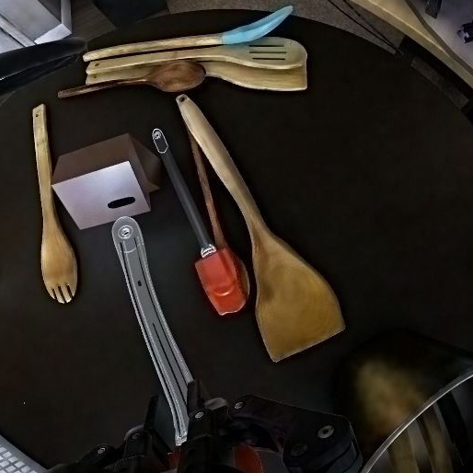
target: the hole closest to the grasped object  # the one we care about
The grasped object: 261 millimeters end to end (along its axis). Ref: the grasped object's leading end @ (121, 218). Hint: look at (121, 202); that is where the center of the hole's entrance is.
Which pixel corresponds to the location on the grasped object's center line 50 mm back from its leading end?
(137, 269)

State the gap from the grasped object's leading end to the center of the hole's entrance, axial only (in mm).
20.2 mm

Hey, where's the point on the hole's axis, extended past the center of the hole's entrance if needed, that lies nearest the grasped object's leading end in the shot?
(121, 218)

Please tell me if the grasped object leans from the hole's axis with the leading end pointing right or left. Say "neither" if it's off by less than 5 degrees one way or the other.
Left

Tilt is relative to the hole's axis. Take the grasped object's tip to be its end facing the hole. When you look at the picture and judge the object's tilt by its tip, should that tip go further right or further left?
The tip should go further right.

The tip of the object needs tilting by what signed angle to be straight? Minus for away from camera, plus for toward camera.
-6°

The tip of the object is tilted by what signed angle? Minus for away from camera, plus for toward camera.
+6°
